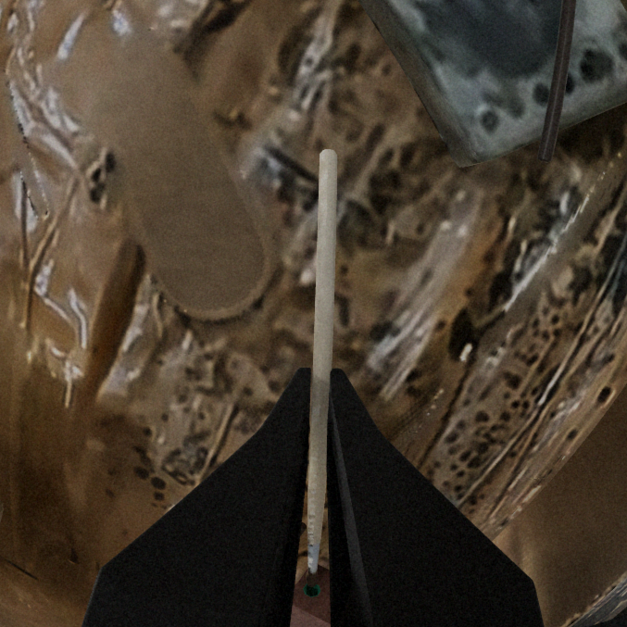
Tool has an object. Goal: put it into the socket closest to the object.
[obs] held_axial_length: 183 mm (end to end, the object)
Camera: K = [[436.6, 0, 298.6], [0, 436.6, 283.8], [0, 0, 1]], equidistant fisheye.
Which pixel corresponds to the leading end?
x=311, y=583
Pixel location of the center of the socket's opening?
x=311, y=589
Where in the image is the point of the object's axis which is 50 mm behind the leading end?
x=314, y=533
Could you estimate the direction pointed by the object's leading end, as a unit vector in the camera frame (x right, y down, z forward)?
[0.00, 0.88, 0.47]
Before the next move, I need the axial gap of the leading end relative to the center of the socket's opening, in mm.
1 mm
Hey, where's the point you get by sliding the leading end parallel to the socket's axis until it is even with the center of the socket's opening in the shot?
x=311, y=584
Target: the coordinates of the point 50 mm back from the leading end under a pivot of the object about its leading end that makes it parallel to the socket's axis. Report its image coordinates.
x=316, y=530
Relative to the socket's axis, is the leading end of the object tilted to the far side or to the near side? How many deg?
Far side, 2°
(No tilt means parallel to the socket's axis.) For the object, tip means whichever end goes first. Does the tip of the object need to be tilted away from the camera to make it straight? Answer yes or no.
no
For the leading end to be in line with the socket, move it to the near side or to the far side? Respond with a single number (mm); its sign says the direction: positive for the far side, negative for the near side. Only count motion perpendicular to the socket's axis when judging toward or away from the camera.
-3
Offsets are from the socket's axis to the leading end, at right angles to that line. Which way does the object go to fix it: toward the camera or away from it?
Toward the camera, 3 mm.
